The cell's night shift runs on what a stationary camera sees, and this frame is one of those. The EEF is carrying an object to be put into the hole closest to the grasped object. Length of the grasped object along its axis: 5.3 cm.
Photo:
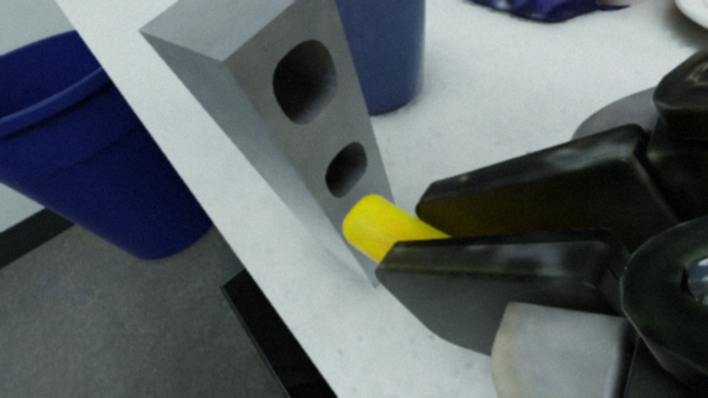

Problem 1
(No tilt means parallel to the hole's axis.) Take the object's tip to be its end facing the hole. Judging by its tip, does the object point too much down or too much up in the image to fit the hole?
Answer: up

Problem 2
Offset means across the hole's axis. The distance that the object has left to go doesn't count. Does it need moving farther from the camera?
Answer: Yes.

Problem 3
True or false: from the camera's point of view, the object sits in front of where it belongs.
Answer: True

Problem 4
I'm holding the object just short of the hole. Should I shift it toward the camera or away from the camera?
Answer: I should shift it away from the camera.

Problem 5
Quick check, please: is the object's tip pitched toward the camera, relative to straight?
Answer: Yes

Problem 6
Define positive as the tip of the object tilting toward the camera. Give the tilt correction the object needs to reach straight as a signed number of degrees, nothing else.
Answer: -10

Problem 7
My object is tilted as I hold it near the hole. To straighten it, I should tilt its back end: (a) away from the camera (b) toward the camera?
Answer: b

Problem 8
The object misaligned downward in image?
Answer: Yes

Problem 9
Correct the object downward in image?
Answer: No

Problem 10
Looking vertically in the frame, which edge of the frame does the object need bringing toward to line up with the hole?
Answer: The top edge
